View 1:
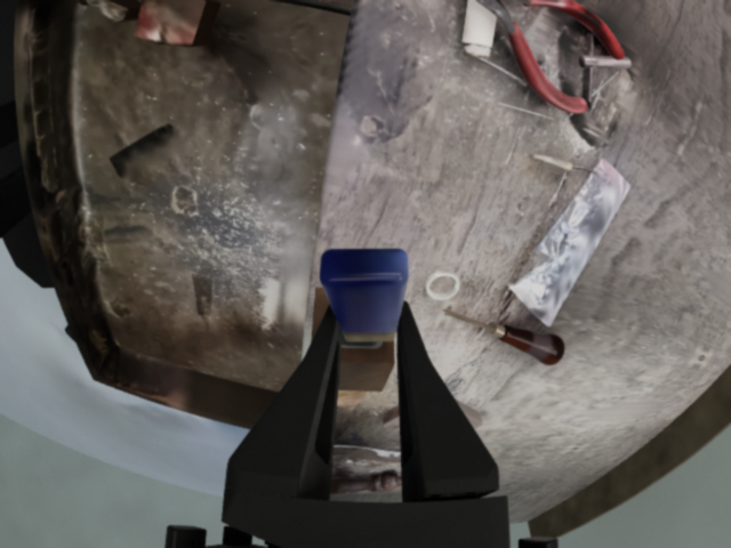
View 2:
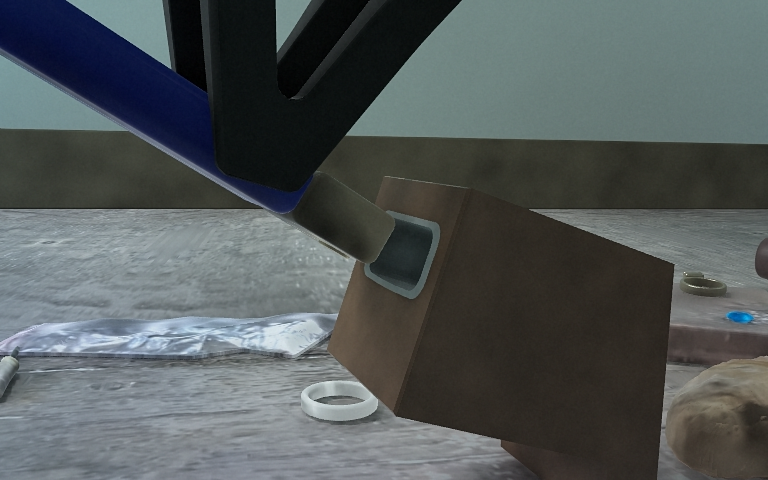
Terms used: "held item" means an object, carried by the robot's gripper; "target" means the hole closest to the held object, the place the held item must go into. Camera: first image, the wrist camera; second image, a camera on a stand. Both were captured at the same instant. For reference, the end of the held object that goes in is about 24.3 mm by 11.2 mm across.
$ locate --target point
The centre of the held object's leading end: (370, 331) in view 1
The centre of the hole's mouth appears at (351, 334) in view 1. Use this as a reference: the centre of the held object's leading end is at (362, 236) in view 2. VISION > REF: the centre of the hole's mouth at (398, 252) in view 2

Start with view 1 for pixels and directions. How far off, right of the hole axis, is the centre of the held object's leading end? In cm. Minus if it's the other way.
0.85
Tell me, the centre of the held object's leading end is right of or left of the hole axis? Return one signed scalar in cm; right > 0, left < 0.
0.85
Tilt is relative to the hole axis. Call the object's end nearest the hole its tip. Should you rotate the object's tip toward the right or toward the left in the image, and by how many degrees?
Toward the left, 4.0°
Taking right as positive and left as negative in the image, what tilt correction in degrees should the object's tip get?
-4.0°
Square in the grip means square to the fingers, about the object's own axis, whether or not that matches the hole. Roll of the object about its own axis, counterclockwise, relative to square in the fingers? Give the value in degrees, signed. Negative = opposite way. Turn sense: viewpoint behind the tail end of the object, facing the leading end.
1.3
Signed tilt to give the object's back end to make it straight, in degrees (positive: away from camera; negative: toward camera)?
+13.4°
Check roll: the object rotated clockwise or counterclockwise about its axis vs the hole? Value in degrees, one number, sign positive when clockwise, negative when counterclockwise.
-0.6
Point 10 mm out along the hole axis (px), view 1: (352, 324)
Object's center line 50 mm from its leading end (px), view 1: (369, 297)
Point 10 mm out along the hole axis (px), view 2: (352, 237)
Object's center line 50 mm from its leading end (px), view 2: (136, 97)
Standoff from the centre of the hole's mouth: 0.49 cm
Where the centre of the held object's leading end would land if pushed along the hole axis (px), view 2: (383, 243)
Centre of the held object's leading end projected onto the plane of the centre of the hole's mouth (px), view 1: (369, 335)
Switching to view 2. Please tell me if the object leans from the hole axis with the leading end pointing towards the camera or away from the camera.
Away
